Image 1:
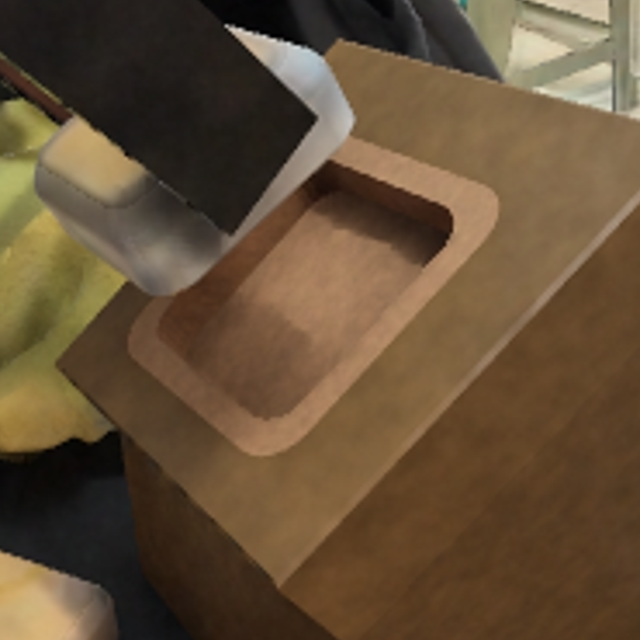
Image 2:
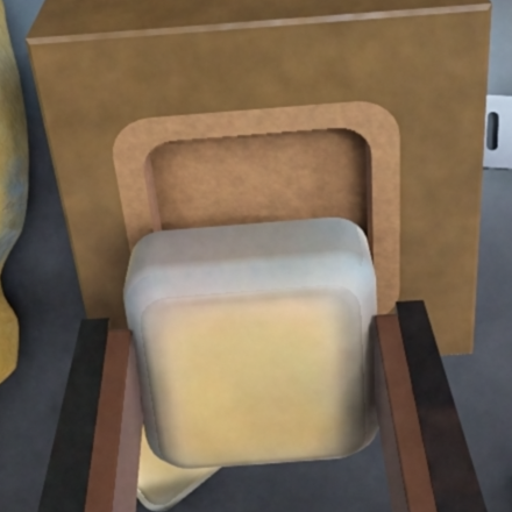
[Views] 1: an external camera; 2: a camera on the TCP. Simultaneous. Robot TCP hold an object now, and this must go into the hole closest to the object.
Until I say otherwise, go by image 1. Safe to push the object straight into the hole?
No. Swing the object's rear end 7° left, pivoting on its leading end. Move the object 1.6 mm to the near side. Then guide it straight in.
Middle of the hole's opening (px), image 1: [291, 280]
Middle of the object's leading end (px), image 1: [202, 181]
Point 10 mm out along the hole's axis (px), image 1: [254, 238]
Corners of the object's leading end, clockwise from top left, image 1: [60, 230], [230, 70], [373, 121], [169, 313]
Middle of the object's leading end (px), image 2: [255, 319]
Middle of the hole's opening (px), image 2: [262, 227]
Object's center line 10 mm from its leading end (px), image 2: [256, 365]
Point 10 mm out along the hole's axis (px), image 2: [264, 266]
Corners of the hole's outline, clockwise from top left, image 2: [138, 142], [371, 125], [374, 304], [167, 317]
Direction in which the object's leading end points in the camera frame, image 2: [0.00, -0.36, 0.93]
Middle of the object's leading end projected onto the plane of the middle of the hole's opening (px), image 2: [253, 227]
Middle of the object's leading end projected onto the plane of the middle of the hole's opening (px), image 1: [286, 276]
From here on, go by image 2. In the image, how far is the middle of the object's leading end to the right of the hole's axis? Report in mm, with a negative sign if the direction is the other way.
-1.6
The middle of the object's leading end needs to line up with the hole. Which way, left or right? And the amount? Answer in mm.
Right, 1.6 mm
